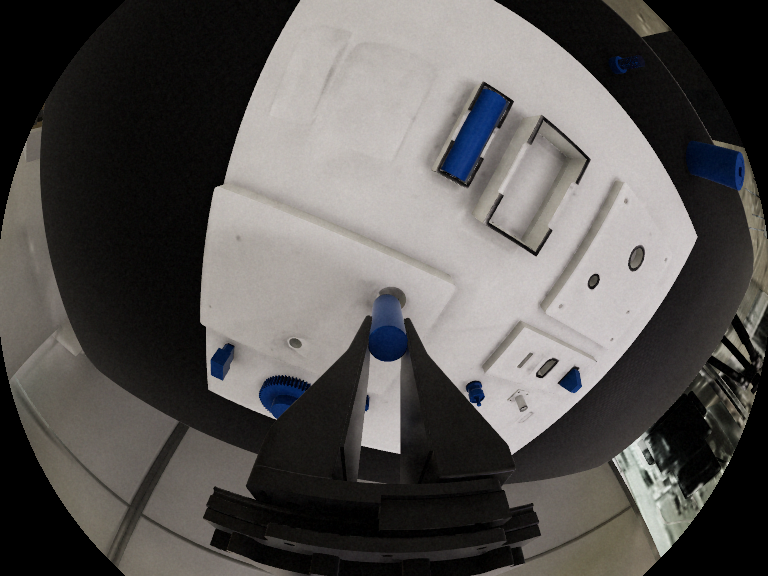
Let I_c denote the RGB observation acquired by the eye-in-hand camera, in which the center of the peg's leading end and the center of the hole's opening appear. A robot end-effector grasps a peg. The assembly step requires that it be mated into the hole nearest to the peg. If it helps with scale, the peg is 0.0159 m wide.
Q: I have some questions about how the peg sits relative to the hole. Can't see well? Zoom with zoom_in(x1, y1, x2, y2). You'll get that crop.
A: zoom_in(320, 270, 460, 410)
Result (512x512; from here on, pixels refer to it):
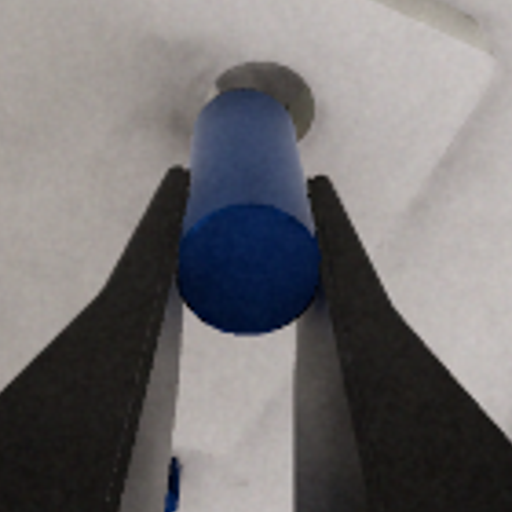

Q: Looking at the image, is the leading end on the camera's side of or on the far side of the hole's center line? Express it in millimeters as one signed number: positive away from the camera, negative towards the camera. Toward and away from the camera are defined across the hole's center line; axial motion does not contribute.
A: 2.3

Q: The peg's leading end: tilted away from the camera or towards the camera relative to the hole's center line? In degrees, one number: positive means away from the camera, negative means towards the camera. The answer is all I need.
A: 15

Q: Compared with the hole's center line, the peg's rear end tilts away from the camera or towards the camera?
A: towards

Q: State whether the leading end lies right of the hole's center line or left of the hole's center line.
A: left

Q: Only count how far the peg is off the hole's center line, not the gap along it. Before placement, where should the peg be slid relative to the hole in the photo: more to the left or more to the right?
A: It should be slid more to the right.

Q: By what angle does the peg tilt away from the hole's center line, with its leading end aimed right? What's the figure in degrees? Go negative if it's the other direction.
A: -1

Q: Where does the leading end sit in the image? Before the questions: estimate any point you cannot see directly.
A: x=243, y=137

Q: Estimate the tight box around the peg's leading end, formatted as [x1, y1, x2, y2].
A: [192, 87, 294, 185]

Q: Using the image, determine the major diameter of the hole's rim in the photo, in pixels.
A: 109

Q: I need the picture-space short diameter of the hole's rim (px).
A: 93

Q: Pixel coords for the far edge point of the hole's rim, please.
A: x=259, y=156

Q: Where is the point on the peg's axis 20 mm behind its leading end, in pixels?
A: x=245, y=181

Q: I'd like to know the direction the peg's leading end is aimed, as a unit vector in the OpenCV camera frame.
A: [0.00, -0.23, 0.97]

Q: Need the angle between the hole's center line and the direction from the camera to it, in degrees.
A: 31

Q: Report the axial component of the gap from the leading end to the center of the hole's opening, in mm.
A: 4.2

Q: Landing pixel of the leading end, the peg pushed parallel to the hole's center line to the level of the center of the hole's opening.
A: x=243, y=122
